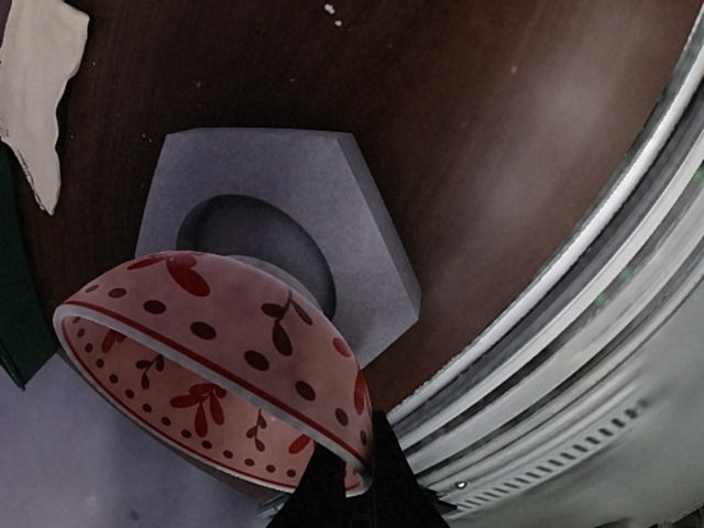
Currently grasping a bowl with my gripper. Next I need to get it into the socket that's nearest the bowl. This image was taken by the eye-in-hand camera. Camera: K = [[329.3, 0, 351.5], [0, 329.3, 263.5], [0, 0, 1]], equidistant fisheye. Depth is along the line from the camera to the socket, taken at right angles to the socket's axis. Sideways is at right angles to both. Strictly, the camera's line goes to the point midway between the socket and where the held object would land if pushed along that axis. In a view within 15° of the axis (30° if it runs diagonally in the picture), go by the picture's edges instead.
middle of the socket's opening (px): (246, 285)
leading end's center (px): (259, 310)
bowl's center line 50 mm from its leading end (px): (203, 417)
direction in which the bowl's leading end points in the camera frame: [0.22, -0.62, 0.75]
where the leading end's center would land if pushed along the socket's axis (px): (267, 300)
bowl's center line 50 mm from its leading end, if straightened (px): (190, 400)
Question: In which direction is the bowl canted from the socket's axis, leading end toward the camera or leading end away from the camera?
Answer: toward
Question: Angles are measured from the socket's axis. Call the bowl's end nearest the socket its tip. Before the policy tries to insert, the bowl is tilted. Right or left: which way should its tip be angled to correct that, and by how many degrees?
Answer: Right, 8 degrees
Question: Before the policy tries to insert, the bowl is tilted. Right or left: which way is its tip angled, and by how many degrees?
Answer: Left, 8 degrees
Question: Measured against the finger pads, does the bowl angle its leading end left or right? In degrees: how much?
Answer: right, 12°
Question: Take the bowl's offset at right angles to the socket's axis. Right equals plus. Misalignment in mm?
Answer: 11 mm
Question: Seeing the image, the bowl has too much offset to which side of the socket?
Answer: The right
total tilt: 12°
